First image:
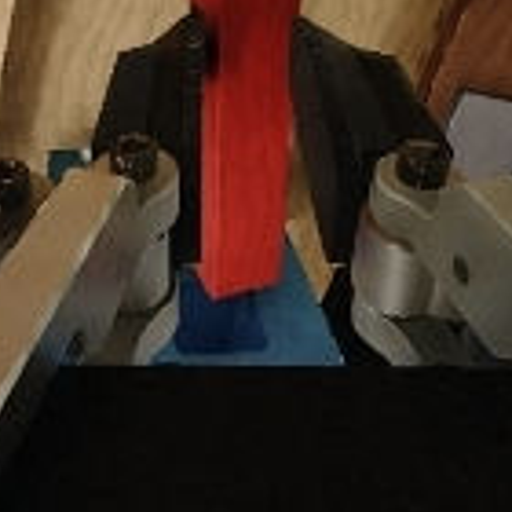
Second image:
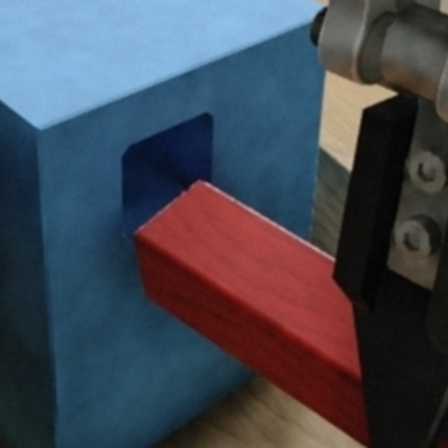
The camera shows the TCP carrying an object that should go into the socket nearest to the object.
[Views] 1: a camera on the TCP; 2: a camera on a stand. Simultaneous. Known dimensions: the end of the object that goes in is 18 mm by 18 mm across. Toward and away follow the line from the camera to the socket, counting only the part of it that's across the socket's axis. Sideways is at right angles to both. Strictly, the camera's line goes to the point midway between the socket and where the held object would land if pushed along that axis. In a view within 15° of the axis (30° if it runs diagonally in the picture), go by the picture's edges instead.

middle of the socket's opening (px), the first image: [215, 315]
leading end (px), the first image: [232, 268]
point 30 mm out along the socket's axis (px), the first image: [233, 208]
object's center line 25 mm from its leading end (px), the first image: [236, 180]
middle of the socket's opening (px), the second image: [168, 175]
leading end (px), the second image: [169, 235]
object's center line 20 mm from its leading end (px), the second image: [251, 287]
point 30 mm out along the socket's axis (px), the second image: [279, 255]
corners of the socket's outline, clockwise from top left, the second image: [121, 149], [213, 108], [210, 198], [122, 243]
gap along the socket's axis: 7 mm
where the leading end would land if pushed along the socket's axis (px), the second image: [147, 218]
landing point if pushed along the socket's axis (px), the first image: [229, 290]
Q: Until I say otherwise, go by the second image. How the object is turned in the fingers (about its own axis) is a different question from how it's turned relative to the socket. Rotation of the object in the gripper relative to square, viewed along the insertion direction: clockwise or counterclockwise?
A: Counterclockwise
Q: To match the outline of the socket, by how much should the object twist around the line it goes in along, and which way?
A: Clockwise, 10.9°.
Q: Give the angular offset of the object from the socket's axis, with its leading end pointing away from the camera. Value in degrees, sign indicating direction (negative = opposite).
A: -4.6
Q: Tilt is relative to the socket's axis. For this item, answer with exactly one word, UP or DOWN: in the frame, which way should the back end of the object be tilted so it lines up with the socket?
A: DOWN
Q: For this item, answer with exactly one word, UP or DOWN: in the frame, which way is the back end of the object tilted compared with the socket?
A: UP
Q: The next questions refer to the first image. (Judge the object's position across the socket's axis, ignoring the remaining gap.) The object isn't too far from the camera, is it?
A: Yes, it is.
